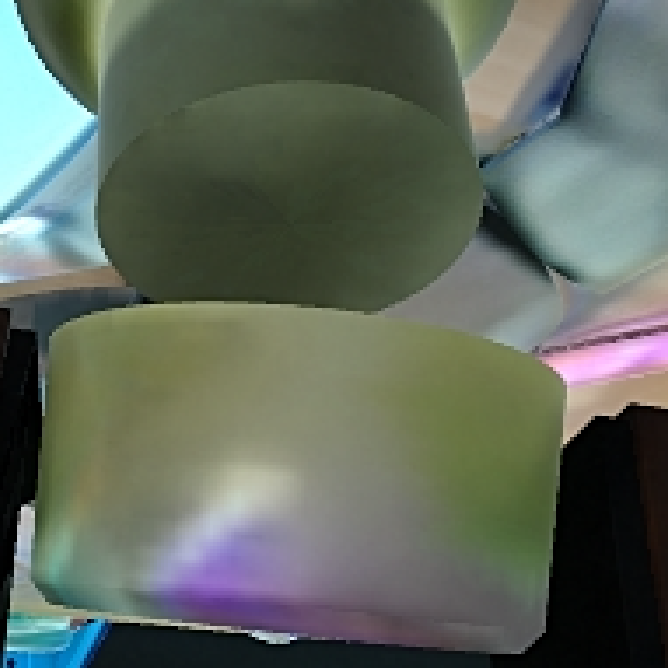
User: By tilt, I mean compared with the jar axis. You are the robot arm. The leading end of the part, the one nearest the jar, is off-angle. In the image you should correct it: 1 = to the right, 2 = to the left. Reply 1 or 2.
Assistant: 2
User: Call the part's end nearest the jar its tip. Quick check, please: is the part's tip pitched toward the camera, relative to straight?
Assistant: Yes
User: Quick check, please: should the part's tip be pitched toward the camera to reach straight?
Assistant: No
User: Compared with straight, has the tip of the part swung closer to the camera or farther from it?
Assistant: closer
